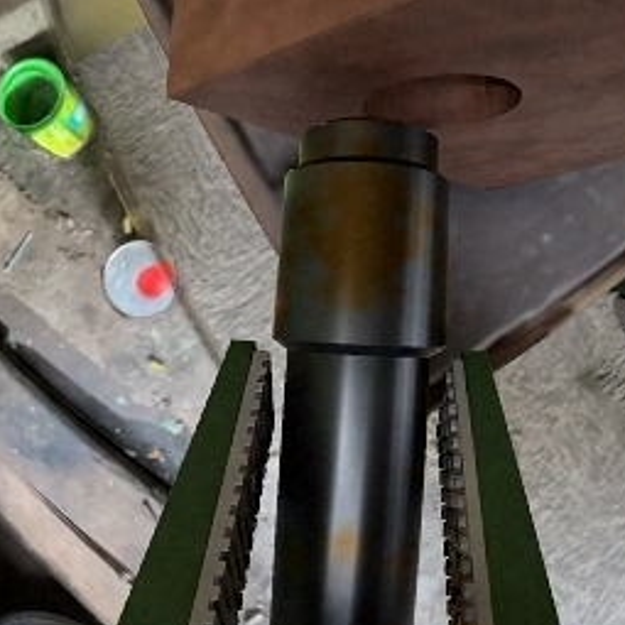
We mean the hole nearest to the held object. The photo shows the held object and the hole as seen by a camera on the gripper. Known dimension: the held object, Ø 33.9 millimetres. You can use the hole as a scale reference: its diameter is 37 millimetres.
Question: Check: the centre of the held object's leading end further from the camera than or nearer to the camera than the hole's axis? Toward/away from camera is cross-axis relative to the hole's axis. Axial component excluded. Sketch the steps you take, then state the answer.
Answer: Leading end at [370, 133], hole at [442, 104]
Gap along the axis ≈ 9.2 mm
Pushed straight in, it lands at [368, 92]
Its miss has a component of 16.6 px nearer to the camera
Scale that way ≈ 1.53 px/mm
Offset = 16.6 / 1.53 = 10.8 mm
Final answer: nearer

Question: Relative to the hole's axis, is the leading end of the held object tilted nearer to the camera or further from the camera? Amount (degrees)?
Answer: further, 1°

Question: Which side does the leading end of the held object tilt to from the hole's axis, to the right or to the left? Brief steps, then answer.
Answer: Leading end at [370, 133]
50 mm back along its center line: [357, 374]
If it were straight, that would be at [378, 374]
The difference has a component of 20.8 px to the left
At about 5.14 px/mm, that's 20.8 / 5.14 = 4.0 mm
Its tail end leans asin(4.0 / 50) = 5° that way, so its leading end points to the right
Final answer: right

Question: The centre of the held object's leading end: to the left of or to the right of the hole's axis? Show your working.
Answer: Leading end at [370, 133], hole at [442, 104]
Gap along the axis ≈ 9.2 mm
Pushed straight in, it lands at [368, 92]
Its miss has a component of 73.1 px to the left
Scale that way ≈ 4.49 px/mm
Offset = 73.1 / 4.49 = 16.3 mm
Final answer: left
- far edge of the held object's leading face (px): [374, 151]
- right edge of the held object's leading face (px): [434, 134]
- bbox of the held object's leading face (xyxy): [306, 111, 434, 151]
